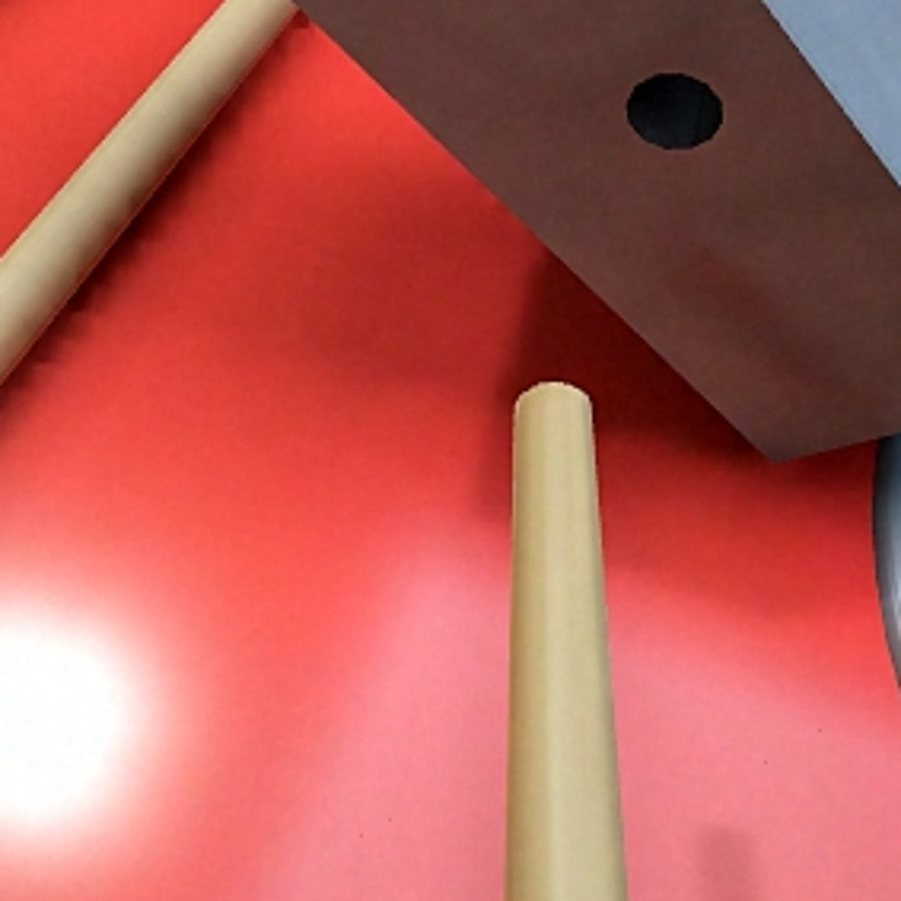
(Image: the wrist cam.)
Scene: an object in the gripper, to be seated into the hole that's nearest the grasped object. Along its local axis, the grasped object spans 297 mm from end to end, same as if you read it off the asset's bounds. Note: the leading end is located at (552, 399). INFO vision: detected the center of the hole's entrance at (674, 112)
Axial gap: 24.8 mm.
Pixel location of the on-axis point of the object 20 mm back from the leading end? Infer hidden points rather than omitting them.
(562, 754)

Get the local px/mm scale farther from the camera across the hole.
11.8

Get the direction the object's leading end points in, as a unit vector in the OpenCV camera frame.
[0.01, -0.82, 0.57]

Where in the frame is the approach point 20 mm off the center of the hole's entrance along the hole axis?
(626, 346)

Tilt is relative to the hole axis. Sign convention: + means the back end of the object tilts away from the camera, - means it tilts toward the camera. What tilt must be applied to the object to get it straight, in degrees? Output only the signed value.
+2

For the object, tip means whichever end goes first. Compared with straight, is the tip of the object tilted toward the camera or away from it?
The tip is tilted 2° away from the camera.

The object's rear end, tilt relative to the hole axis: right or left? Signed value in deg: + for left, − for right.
-12

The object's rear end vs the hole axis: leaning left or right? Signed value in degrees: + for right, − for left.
12

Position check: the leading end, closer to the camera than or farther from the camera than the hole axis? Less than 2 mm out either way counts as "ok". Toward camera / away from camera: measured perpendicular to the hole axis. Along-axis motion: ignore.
ok
